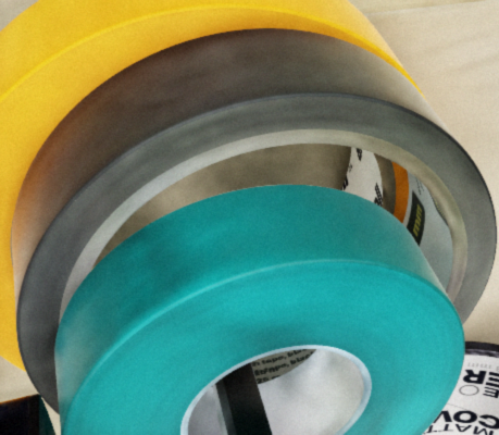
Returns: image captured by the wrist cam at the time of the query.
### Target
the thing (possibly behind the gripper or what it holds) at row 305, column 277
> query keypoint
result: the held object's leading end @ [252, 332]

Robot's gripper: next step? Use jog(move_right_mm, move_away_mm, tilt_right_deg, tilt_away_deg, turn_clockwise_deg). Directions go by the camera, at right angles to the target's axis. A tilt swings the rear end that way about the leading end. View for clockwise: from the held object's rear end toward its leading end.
jog(6.2, -3.5, 1, 0, 0)
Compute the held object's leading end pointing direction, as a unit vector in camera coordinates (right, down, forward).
[-0.33, -0.63, 0.71]
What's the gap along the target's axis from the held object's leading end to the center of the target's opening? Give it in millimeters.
1.2 mm
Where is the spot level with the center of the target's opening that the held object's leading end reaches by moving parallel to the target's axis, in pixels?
[251, 327]
